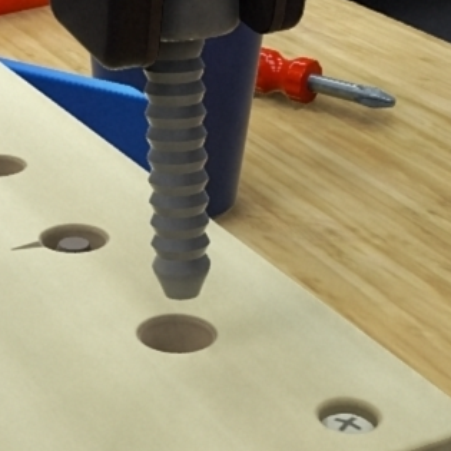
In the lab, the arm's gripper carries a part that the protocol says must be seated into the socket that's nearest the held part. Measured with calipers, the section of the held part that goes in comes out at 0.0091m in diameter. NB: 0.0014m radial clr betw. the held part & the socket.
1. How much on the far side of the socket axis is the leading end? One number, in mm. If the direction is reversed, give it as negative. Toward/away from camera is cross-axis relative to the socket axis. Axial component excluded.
-5
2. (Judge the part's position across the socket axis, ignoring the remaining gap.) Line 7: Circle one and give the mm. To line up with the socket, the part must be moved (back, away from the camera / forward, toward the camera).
Back, away from the camera, 5 mm
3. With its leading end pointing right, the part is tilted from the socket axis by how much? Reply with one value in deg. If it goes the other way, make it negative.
4
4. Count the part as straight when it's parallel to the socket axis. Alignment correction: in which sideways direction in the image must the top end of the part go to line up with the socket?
Right
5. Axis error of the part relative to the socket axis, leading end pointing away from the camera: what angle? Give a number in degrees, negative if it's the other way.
-6
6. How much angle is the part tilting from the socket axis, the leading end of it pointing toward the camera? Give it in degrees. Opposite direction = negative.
6
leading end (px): (182, 293)
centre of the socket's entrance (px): (176, 332)
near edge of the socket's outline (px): (176, 351)
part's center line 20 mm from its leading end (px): (177, 169)
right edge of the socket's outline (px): (214, 333)
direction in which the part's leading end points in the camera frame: [0.02, 0.96, 0.29]
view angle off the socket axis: 61 degrees
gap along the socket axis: 10 mm
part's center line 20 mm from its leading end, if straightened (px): (186, 174)
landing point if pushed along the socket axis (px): (180, 348)
